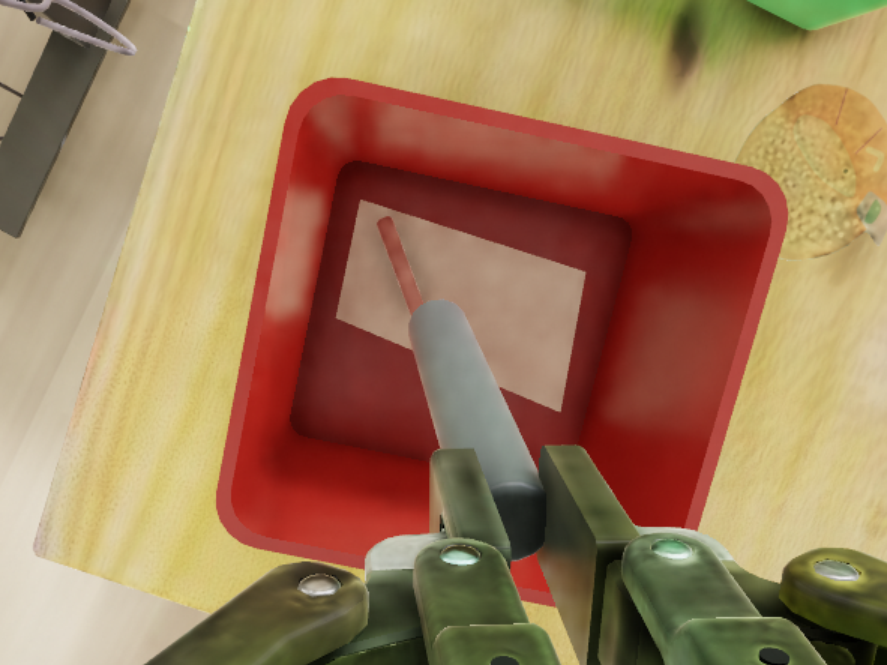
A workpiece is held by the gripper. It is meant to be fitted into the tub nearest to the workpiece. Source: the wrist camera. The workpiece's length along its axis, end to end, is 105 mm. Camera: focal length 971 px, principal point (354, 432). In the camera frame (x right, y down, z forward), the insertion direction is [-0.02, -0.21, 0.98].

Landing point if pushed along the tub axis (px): (435, 323)
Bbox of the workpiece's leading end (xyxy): [408, 297, 466, 353]
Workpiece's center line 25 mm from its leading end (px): (449, 358)
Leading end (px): (437, 326)
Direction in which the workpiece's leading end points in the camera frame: [-0.04, -0.42, 0.91]
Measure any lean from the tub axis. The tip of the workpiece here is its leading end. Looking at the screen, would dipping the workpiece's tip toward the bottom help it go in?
Yes
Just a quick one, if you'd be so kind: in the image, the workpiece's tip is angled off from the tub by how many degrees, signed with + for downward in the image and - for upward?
-13°
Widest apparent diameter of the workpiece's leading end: 60 px
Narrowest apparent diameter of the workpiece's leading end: 55 px
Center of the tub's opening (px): (492, 364)
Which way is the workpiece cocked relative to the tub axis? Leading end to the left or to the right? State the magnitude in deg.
1° left
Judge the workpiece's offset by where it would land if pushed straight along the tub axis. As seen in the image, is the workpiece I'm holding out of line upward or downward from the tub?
upward
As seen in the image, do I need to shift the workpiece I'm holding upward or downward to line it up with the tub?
downward
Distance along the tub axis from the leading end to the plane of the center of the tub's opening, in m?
Can't tell exactly from nearly end-on: roughly 0.000 to 0.023 m. A look from the side would help.
